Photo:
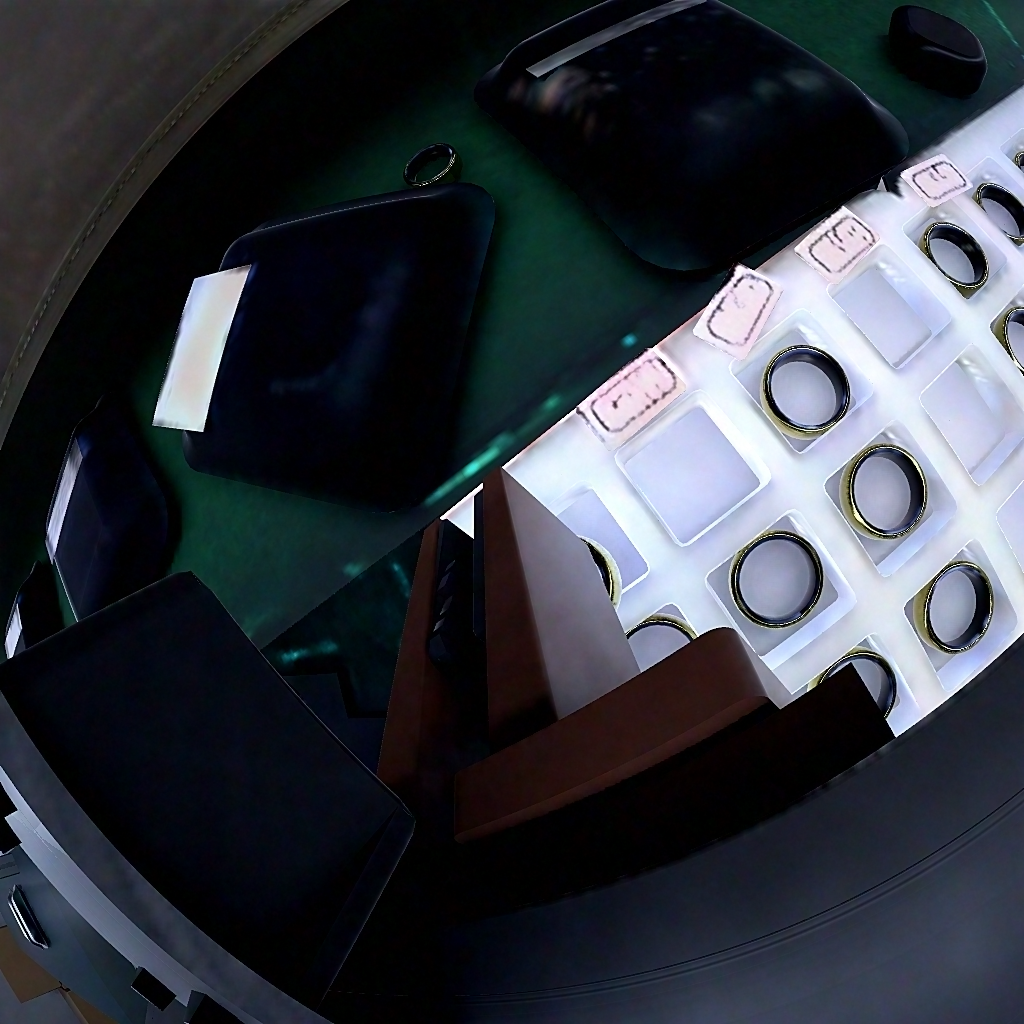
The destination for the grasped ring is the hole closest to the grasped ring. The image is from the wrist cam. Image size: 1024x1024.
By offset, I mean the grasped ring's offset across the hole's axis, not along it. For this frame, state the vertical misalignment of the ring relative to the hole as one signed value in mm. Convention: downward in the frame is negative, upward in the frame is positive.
-6.6 mm
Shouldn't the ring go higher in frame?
Yes
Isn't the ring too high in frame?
No
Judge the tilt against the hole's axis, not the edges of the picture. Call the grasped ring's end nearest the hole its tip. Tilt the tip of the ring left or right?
Left
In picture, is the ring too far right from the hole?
Yes
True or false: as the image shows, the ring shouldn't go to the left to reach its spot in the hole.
False
